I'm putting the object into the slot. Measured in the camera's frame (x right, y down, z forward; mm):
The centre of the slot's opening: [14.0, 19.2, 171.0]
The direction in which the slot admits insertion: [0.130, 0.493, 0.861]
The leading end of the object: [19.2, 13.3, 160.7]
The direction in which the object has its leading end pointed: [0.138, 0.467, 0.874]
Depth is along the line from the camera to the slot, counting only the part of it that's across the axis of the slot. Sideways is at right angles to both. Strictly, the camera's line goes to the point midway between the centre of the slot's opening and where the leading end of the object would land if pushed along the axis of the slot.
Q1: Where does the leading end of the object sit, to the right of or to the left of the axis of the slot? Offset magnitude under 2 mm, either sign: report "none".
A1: right
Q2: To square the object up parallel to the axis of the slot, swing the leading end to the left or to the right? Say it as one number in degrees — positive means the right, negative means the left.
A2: -1
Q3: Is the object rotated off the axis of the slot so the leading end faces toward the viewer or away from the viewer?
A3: away
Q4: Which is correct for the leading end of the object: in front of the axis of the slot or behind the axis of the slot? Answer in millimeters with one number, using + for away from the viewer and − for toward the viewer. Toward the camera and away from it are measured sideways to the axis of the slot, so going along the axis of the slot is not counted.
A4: -0.4
